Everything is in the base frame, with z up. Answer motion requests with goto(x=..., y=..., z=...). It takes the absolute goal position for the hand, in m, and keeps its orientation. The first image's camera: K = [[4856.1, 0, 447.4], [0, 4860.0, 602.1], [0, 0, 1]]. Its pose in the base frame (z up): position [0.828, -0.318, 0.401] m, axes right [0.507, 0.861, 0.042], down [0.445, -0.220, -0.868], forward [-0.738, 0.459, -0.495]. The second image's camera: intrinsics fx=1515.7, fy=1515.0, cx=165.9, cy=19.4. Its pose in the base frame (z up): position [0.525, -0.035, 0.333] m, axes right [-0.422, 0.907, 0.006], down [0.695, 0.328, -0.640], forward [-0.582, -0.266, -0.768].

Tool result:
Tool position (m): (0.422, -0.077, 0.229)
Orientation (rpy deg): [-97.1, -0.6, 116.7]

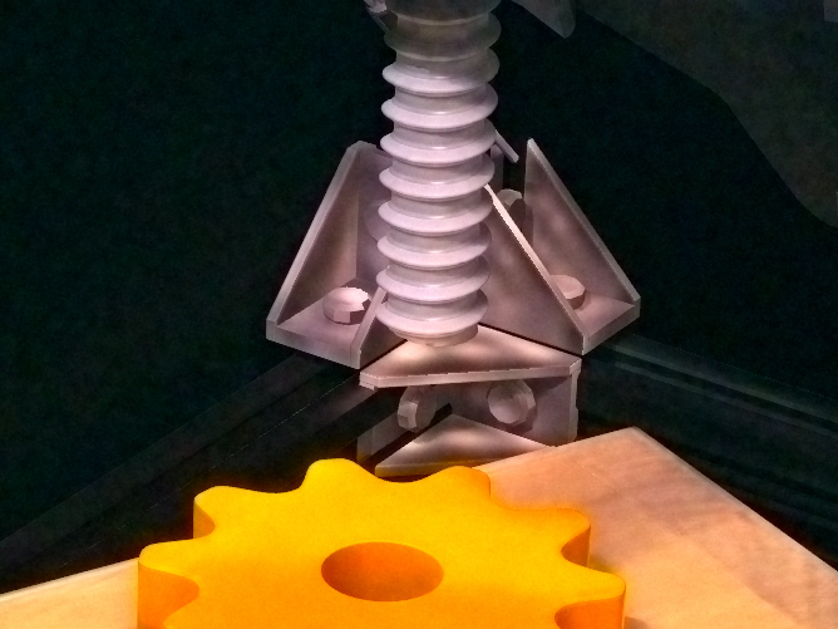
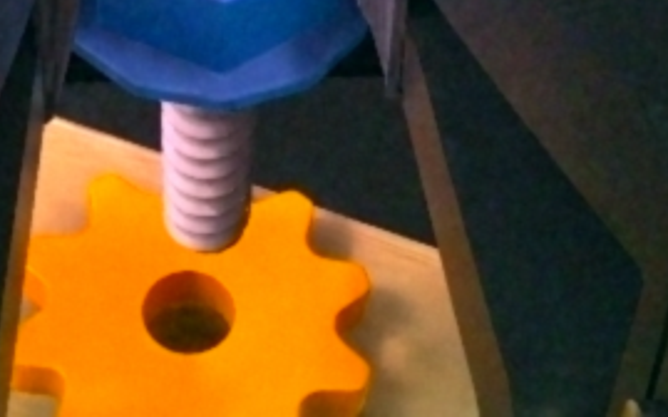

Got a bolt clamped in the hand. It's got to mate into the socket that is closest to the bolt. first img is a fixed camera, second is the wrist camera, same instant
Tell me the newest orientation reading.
[-97.1, -0.6, 116.7]
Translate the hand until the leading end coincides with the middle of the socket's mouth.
goto(x=0.420, y=-0.080, z=0.198)
